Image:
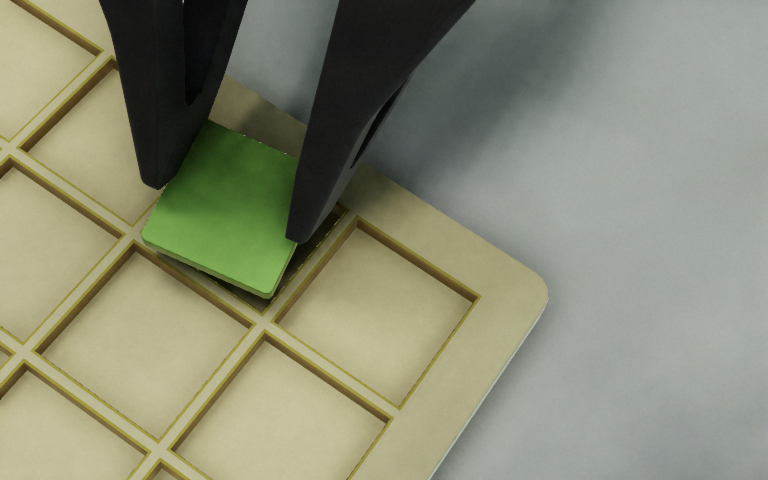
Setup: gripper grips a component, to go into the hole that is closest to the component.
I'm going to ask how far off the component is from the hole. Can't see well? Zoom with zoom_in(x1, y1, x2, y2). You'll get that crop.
zoom_in(130, 100, 490, 460)
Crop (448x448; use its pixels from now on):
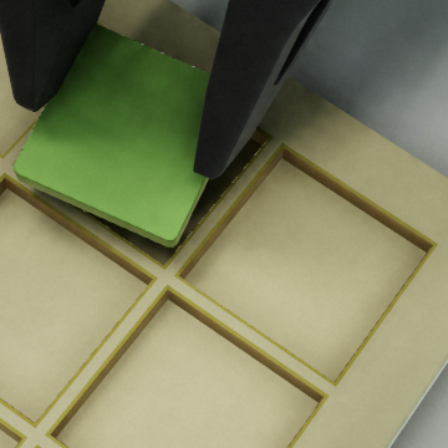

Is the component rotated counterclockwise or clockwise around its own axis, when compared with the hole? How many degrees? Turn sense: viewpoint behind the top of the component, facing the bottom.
Counterclockwise, 12°

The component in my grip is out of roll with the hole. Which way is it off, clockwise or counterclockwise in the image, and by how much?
Counterclockwise, by 12°.

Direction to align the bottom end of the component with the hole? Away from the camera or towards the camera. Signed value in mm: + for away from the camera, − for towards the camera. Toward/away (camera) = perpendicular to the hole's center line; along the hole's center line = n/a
1

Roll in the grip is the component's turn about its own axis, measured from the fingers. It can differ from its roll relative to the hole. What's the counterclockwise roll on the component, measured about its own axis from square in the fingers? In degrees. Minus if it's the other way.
1

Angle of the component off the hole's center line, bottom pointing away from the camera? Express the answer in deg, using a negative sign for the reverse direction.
10

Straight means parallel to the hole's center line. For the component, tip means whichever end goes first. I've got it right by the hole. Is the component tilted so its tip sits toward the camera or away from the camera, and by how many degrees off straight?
Tip away from the camera, 10°
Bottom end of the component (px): (132, 138)
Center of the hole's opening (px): (144, 150)
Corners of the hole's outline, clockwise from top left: (126, 44), (268, 137), (164, 265), (16, 164)
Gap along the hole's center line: 6 mm
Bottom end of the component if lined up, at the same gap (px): (144, 130)
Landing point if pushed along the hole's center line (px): (132, 158)
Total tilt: 10°
